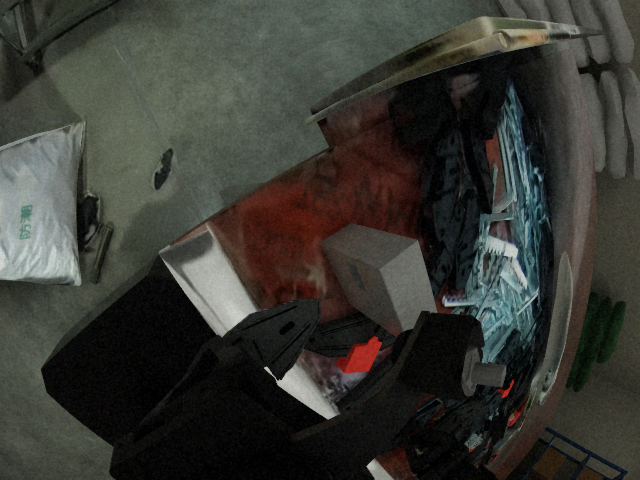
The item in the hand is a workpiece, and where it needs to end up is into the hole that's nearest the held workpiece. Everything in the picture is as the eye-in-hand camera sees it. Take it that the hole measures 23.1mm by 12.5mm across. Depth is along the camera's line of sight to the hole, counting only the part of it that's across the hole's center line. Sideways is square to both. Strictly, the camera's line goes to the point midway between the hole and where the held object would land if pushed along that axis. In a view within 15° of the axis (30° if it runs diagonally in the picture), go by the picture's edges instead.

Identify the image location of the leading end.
(317, 300)
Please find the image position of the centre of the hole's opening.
(356, 276)
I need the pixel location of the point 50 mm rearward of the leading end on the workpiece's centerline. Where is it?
(262, 348)
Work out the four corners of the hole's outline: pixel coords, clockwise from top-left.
(345, 261), (355, 265), (366, 292), (357, 286)
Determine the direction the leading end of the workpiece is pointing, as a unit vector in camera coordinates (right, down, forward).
[0.71, -0.57, 0.42]
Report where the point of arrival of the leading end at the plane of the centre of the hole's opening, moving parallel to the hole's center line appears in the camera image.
(353, 275)
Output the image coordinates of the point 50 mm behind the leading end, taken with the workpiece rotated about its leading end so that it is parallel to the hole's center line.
(256, 340)
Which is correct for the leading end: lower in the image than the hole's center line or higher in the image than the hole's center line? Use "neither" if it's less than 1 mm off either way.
Higher
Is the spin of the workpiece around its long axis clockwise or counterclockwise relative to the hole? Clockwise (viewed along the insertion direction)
Counterclockwise
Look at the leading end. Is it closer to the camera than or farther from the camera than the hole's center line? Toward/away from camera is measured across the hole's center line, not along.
Farther
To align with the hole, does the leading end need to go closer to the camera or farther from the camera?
Closer
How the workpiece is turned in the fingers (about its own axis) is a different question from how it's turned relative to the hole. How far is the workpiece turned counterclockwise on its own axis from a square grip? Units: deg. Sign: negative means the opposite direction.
19.5
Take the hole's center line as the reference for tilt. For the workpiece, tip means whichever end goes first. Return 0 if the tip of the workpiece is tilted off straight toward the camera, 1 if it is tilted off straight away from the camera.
1
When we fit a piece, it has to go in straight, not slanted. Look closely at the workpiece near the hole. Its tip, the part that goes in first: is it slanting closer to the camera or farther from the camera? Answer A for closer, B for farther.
B
